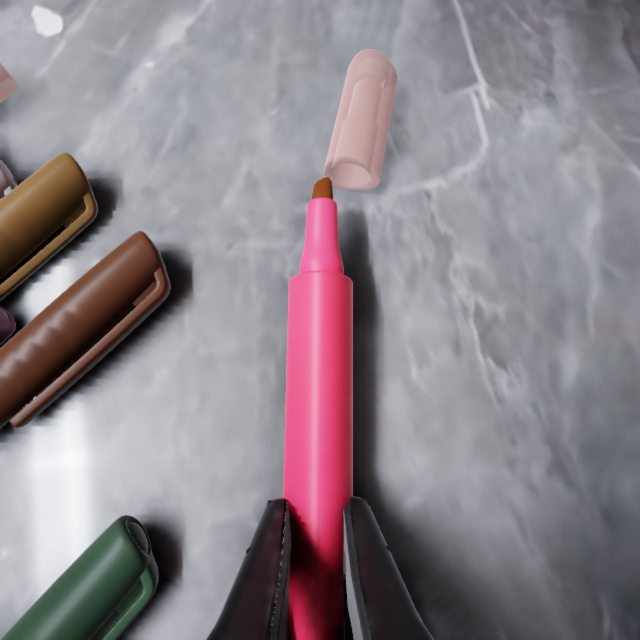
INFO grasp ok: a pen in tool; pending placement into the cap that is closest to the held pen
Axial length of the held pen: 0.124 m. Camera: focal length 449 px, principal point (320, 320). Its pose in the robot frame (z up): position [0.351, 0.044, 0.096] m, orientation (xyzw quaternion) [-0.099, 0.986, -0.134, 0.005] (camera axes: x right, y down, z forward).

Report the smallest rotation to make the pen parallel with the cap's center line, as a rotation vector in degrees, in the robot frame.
[5, 0, -11]
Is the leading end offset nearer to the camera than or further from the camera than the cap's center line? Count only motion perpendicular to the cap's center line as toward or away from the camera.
Nearer
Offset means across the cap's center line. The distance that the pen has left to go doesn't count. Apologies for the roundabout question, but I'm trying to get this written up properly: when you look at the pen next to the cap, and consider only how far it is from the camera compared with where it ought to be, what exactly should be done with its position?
Move it farther from the camera
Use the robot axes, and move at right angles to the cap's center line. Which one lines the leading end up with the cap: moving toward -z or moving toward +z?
-z
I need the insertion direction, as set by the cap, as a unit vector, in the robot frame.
[0.00, -1.00, 0.01]
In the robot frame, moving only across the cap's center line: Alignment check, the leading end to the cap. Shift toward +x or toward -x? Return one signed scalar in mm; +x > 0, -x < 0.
-5.8
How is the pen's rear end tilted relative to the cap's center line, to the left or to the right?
Right
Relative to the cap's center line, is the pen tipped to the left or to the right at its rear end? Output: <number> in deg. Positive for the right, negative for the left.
10.9
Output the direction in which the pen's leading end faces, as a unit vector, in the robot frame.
[0.18, -0.98, 0.09]
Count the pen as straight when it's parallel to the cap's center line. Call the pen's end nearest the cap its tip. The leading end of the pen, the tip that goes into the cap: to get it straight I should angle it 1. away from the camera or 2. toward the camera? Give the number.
1
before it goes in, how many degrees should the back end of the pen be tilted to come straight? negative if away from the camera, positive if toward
+4.0°
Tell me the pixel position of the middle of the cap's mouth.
(350, 175)
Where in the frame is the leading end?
(324, 176)
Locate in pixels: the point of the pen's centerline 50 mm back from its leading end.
(321, 380)
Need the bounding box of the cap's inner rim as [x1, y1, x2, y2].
[330, 163, 369, 187]
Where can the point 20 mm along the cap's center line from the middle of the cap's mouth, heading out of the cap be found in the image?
(336, 242)
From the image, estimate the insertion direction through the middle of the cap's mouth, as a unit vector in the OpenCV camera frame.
[0.20, -0.95, 0.26]
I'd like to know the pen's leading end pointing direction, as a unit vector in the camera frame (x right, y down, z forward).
[0.01, -0.98, 0.18]
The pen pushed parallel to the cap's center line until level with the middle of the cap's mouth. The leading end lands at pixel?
(330, 150)
